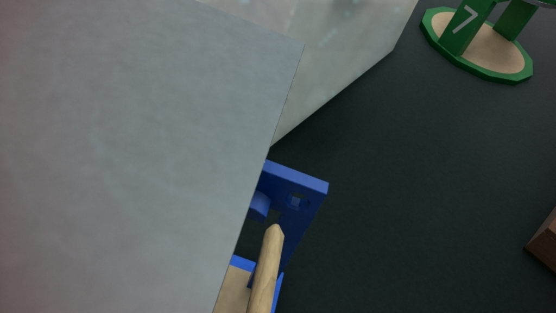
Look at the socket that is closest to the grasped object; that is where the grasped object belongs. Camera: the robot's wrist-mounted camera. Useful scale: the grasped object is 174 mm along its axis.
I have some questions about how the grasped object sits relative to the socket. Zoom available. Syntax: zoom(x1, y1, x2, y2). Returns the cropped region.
zoom(190, 123, 380, 313)
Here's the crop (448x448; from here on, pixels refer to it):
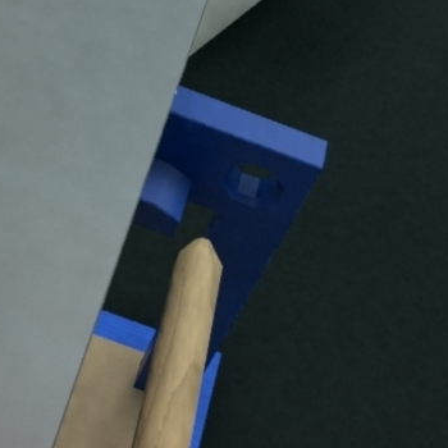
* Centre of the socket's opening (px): (252,184)
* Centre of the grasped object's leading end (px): (202,244)
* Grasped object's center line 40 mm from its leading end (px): (168,410)
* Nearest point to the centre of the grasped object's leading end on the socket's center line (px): (230,272)
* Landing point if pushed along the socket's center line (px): (226,157)
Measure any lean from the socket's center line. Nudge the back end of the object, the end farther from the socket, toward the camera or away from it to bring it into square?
Away from it
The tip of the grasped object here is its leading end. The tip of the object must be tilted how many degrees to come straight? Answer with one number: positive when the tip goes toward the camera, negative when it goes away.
+12°
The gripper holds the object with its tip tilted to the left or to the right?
The tip is tilted to the left.
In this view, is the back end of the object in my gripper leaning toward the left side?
No
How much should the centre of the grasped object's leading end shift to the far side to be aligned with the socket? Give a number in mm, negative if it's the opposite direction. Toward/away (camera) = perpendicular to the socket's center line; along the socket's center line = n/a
5.8
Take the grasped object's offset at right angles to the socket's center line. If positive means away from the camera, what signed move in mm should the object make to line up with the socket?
+5.8 mm
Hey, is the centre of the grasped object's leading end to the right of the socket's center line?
No
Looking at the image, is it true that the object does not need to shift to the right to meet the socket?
No
